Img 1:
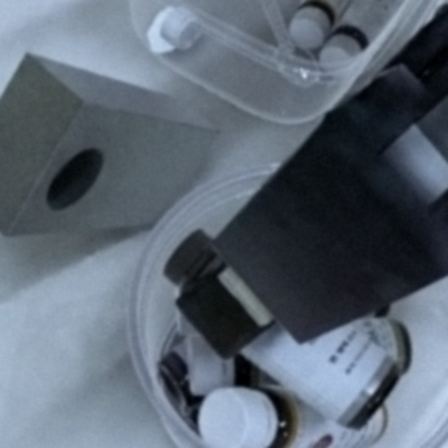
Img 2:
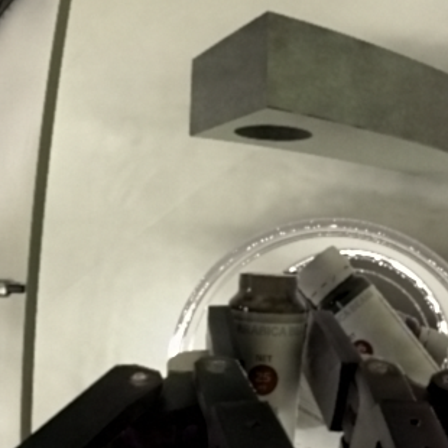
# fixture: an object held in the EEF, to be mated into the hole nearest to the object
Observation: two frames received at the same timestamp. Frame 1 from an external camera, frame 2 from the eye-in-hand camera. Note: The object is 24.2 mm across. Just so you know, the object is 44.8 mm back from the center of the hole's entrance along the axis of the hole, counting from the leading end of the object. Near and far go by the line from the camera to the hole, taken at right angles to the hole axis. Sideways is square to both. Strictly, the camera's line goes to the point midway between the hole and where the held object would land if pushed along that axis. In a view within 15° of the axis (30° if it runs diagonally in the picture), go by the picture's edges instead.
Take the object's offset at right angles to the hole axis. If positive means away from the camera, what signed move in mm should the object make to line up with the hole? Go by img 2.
+7 mm

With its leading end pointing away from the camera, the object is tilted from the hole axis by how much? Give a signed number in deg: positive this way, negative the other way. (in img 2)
0
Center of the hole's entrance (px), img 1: (75, 179)
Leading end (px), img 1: (183, 253)
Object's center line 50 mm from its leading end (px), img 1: (322, 359)
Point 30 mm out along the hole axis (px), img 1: (141, 238)
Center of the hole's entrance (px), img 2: (273, 133)
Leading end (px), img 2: (268, 273)
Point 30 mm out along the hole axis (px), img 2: (269, 226)
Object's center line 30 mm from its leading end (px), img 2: (262, 369)
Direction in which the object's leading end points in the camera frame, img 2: [0.04, -0.98, -0.19]
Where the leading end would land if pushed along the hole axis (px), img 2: (274, 128)
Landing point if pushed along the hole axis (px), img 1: (79, 163)
